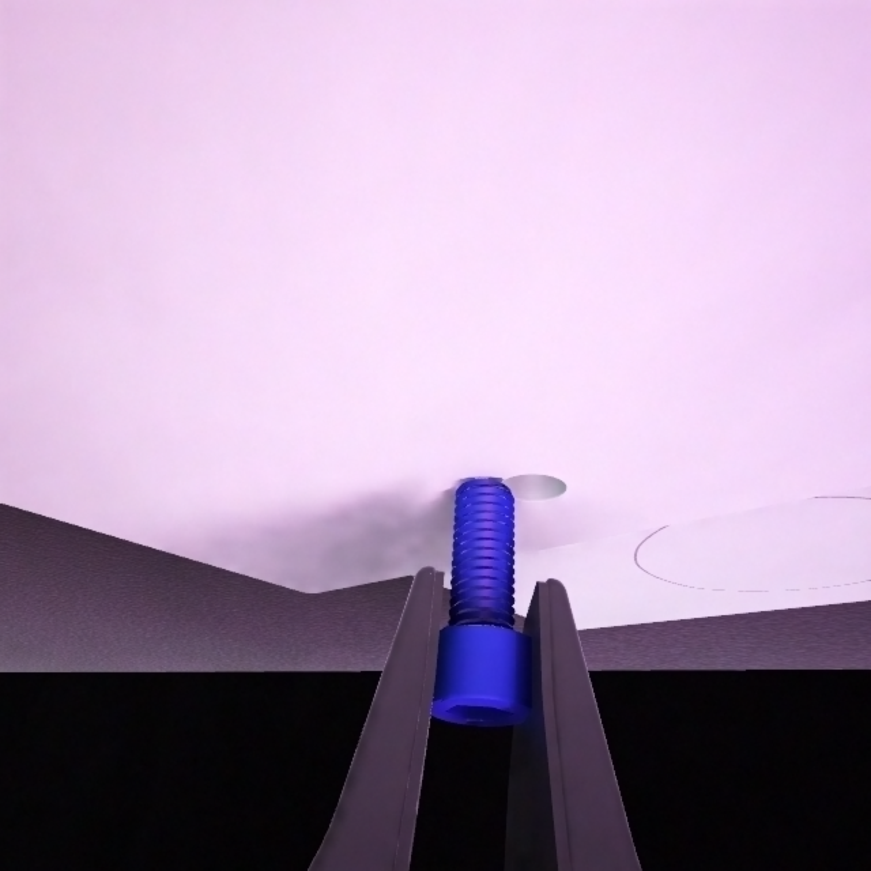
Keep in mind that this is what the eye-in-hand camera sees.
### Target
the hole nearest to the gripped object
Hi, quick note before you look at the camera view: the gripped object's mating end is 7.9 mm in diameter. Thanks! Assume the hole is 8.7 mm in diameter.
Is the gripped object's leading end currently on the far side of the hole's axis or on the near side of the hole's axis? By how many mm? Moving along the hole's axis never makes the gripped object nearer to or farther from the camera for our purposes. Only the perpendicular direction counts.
near side, 0.7 mm
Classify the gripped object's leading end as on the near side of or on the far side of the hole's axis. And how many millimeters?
near side, 0.7 mm
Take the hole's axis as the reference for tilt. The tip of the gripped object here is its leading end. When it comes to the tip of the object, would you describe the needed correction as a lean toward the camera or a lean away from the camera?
Toward
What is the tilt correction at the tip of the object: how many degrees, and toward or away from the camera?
8° toward the camera
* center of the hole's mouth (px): (532, 488)
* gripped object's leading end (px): (485, 494)
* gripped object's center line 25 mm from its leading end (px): (480, 687)
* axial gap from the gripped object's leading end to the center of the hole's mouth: 1.3 mm
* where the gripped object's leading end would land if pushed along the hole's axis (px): (485, 486)
